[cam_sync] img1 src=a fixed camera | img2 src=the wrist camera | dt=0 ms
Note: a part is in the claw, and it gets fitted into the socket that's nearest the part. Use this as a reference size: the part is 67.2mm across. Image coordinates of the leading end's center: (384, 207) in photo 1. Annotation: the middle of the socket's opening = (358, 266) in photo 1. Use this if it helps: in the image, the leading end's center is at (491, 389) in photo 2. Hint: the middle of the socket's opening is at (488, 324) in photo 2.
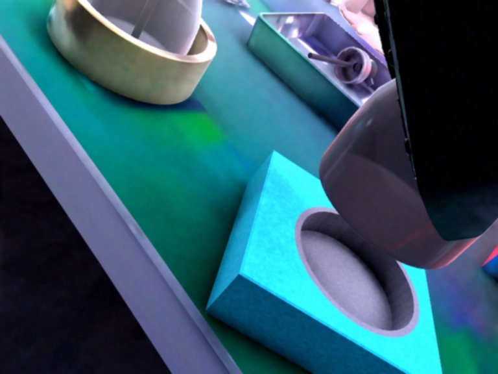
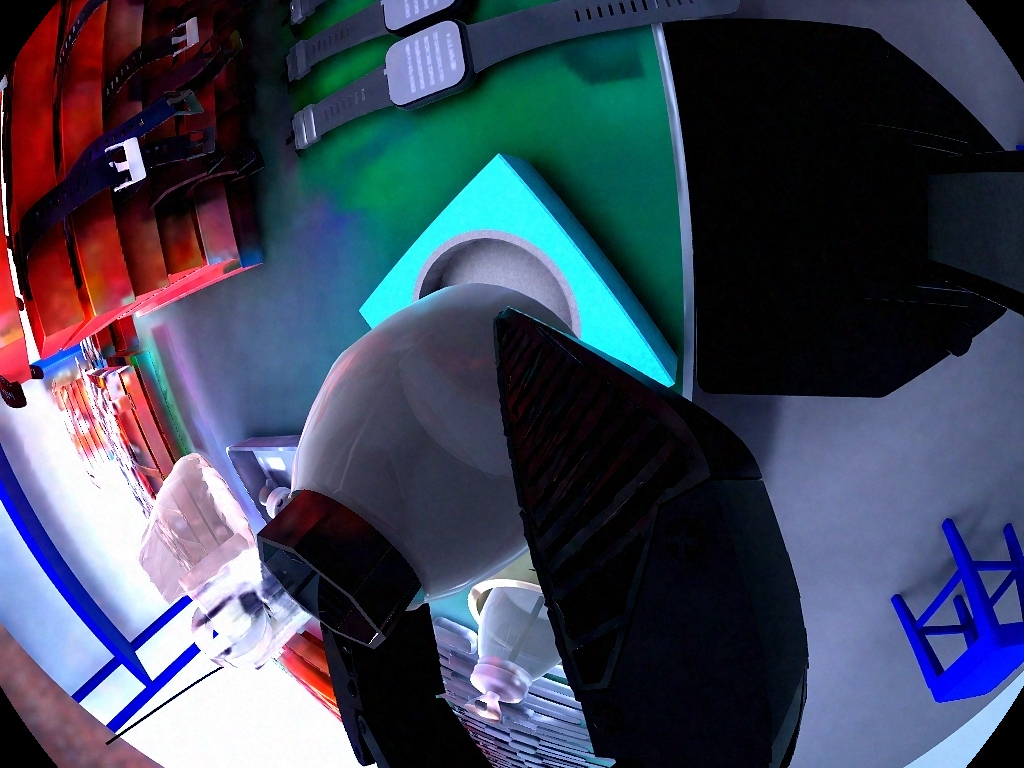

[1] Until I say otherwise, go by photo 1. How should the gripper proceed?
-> Swing the part's tail end 3° down in the image and 2° farther from the camera, pivoting on its leading end. Shift the part 11.4 mm down in the image and 18.5 mm farther from the camera. Then slide it straight in.
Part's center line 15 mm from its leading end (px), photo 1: (407, 182)
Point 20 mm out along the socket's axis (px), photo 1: (386, 241)
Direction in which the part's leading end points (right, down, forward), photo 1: [-0.46, 0.69, 0.55]
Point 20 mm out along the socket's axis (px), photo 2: (463, 339)
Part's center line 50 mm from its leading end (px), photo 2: (400, 496)
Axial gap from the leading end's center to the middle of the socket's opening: 39.9 mm
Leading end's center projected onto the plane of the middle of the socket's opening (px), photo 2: (537, 347)
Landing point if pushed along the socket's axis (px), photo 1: (326, 262)
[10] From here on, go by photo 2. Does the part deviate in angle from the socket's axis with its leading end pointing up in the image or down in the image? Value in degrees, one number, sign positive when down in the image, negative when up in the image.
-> -3
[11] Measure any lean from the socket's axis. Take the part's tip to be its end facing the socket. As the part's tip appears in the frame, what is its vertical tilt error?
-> Tip tilted up
